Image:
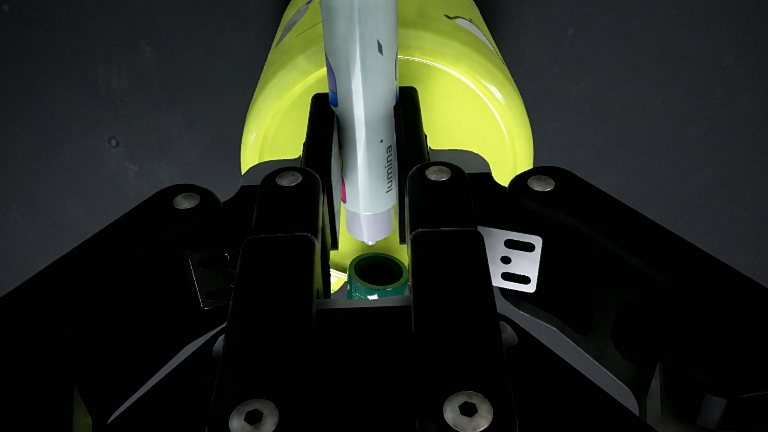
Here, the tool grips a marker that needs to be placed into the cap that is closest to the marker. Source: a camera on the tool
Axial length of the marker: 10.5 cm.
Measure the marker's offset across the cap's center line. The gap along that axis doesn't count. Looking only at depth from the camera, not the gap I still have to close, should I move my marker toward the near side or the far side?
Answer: Toward the far side.

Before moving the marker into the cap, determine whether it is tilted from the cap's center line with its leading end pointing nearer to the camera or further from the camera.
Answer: Further

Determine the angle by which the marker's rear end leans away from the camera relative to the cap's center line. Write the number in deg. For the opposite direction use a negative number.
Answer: -12

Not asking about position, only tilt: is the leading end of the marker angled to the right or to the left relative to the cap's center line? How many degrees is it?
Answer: Right, 7°

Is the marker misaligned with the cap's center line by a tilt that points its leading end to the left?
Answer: No
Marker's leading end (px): (371, 242)
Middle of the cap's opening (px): (378, 270)
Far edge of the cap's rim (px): (380, 255)
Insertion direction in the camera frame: [-0.11, 0.84, 0.54]
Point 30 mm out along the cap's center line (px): (390, 183)
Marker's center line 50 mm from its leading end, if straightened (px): (391, 76)
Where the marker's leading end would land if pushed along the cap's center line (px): (366, 275)
